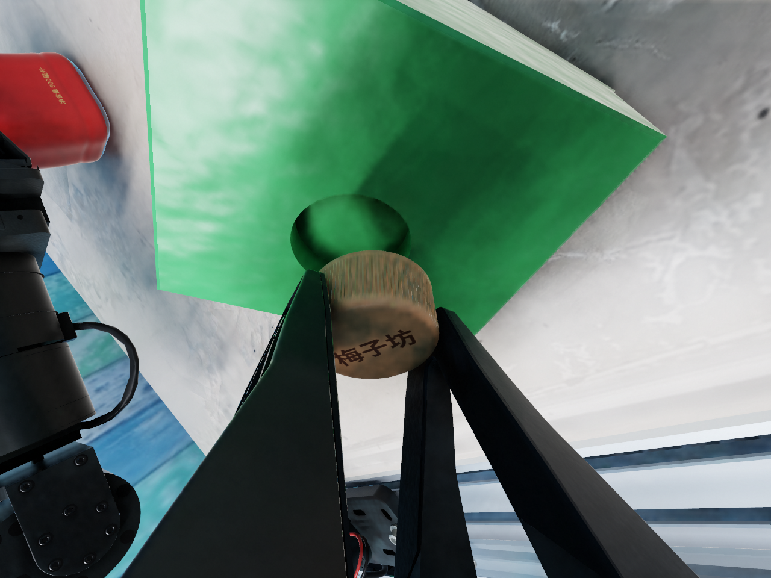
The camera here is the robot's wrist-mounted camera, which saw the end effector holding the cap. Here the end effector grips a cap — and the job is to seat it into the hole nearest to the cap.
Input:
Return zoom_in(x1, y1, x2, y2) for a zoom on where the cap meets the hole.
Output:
zoom_in(240, 80, 500, 340)
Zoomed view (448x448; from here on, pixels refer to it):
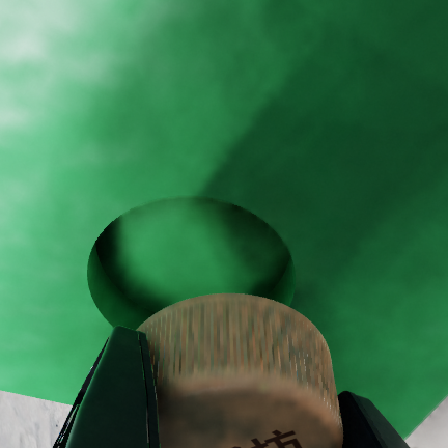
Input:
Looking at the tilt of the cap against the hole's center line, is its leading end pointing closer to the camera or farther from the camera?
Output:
farther
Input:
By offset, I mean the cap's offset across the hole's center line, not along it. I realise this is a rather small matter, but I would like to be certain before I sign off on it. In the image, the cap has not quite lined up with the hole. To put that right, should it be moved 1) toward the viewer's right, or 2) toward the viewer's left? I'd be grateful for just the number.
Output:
2
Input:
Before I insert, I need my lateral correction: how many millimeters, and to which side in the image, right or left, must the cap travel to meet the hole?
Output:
5.4 mm, left
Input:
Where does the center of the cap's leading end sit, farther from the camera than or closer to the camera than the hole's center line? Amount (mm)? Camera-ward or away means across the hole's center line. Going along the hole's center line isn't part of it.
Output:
3.2 mm farther
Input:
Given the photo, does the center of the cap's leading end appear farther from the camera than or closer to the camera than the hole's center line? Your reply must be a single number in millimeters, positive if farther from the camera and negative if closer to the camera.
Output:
3.2
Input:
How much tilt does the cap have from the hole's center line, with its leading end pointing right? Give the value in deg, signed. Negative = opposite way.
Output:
-1
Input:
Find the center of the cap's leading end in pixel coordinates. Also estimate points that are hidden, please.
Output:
(226, 372)
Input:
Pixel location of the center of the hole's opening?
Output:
(192, 285)
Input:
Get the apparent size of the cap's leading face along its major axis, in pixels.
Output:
209
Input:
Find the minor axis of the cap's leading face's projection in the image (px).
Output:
145
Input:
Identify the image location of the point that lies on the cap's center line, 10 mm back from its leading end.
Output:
(228, 427)
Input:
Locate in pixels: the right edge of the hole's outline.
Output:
(295, 288)
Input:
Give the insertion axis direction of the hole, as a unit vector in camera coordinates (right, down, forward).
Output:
[-0.03, -0.73, 0.68]
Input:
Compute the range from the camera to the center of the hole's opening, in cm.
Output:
10.1 cm
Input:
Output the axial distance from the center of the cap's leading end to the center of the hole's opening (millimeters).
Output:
15.3
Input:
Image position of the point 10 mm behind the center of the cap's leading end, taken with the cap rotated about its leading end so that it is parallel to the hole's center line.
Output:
(227, 428)
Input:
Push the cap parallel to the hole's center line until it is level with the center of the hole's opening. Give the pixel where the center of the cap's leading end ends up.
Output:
(226, 301)
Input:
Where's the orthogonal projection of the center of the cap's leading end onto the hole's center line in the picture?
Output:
(189, 356)
